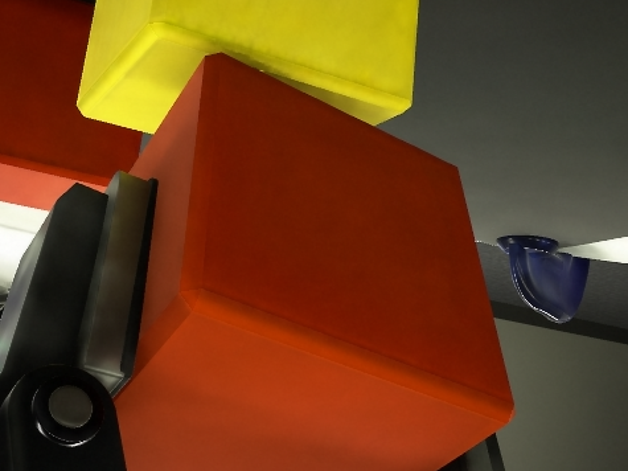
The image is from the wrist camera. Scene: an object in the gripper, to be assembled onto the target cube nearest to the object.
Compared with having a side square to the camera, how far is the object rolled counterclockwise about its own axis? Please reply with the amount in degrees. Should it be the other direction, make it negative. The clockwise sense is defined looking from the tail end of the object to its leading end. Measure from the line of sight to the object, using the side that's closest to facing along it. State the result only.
-30
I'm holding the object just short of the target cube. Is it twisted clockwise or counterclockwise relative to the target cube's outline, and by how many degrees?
Clockwise, 2 degrees.
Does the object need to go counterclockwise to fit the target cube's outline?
Yes
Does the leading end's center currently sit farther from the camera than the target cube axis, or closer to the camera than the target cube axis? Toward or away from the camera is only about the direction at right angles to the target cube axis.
Closer
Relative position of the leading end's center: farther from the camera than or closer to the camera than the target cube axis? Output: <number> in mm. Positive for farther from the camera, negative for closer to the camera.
-2.8
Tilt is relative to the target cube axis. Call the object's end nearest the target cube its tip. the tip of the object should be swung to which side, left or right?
right
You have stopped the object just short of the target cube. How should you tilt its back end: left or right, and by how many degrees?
Left, 3°
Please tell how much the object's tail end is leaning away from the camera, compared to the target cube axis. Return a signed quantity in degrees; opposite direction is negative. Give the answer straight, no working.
-31
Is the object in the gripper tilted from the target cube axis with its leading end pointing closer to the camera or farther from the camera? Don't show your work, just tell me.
Farther
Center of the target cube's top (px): [232, 115]
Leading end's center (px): [268, 198]
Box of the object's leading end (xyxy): [90, 42, 461, 312]
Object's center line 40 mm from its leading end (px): [266, 391]
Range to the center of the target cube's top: 15.8 cm
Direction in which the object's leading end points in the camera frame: [0.00, -0.68, 0.73]
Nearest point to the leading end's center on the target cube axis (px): [221, 196]
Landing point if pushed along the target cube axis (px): [278, 115]
